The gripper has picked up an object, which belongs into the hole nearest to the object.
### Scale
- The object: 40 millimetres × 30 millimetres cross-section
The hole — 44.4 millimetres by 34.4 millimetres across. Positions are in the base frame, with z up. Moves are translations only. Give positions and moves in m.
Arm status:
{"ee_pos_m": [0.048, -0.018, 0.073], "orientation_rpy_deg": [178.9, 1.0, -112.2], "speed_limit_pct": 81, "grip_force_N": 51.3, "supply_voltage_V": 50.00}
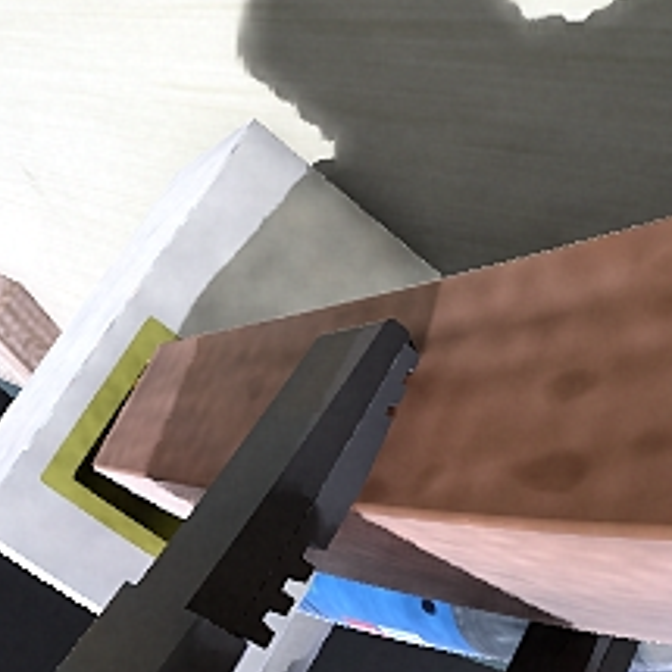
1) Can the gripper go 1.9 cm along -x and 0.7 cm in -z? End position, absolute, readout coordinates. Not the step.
[0.029, -0.018, 0.066]
